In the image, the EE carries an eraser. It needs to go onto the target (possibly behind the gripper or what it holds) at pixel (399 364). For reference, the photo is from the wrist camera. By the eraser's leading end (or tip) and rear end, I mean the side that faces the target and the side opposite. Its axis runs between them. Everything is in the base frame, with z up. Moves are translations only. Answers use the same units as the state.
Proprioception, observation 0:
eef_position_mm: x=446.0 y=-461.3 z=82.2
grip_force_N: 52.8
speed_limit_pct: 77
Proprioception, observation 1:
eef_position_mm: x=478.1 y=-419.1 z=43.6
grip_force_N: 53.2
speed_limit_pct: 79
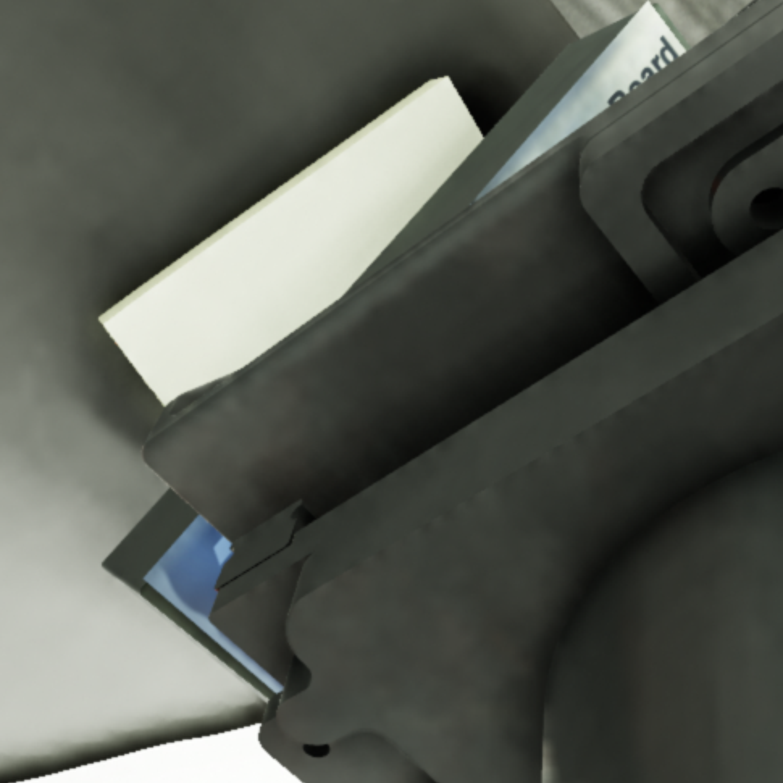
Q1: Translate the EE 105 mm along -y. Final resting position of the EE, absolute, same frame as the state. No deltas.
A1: x=478.1 y=-524.1 z=43.6
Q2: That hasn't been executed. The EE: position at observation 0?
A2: x=446.0 y=-461.3 z=82.2
